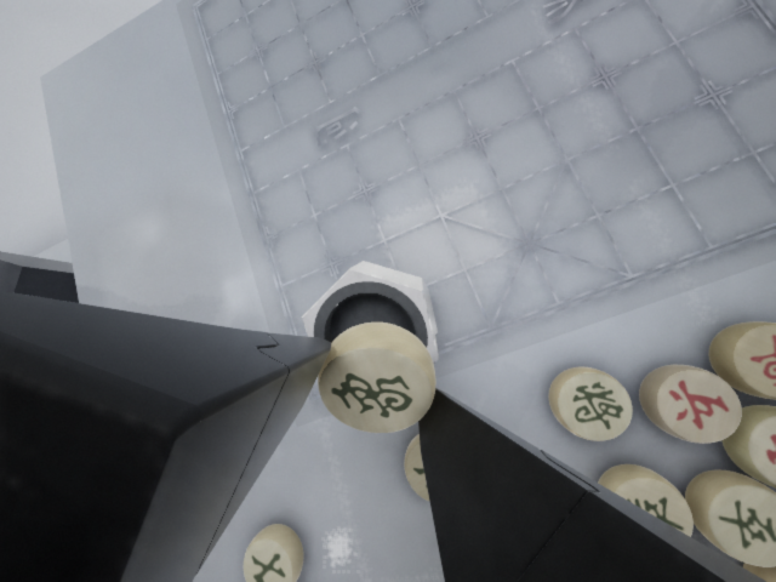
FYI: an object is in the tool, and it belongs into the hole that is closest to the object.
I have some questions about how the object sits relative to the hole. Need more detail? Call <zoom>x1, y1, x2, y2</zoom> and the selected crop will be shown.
<zoom>290, 230, 490, 430</zoom>
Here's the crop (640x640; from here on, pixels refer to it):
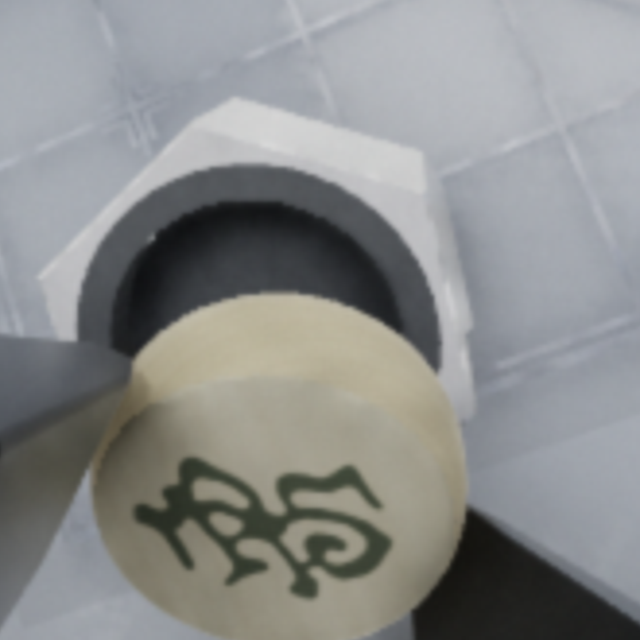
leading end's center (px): (286, 429)
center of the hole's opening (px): (255, 345)
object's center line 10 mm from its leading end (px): (276, 498)
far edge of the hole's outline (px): (210, 470)
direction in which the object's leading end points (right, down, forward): [0.07, -0.42, 0.90]
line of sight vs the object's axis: 40 degrees
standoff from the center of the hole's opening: 20 mm
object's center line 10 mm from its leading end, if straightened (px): (272, 478)
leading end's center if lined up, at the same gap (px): (223, 415)
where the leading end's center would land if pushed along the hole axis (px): (307, 356)

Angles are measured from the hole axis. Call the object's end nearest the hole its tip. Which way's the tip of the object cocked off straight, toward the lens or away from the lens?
Toward

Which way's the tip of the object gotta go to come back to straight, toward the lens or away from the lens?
Away

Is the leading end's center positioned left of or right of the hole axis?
right

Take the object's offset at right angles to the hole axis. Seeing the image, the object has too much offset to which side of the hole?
The right
